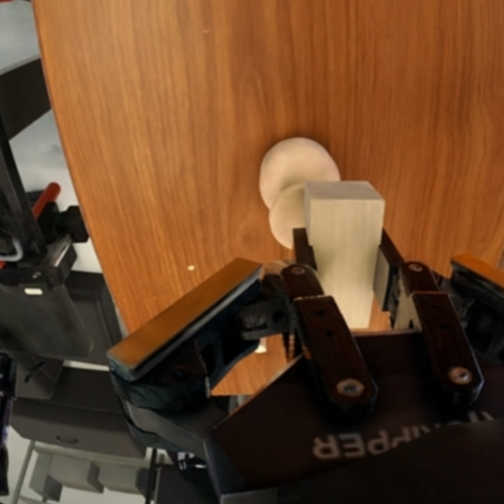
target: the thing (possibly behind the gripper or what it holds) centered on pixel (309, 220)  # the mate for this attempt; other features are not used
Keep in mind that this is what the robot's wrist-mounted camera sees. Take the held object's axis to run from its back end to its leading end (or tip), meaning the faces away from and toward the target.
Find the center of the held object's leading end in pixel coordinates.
(333, 241)
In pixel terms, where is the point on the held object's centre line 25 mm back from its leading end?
(340, 266)
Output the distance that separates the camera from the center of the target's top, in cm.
19.2 cm
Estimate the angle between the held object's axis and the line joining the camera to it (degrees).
25.8 deg
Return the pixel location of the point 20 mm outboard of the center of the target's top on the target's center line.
(315, 244)
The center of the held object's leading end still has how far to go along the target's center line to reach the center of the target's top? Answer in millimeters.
15.8 mm
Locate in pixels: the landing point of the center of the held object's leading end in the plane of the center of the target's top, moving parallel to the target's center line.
(327, 223)
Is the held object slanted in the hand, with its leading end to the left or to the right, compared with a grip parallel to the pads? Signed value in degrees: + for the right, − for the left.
+0.4
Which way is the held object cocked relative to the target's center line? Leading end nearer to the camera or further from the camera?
further
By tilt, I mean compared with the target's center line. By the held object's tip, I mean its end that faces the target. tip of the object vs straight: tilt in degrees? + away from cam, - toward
+12.6°
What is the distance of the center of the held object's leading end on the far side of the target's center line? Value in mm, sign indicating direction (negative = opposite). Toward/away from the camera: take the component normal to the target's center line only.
+4.8
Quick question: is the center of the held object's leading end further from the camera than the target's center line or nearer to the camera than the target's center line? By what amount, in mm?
further, 4.8 mm
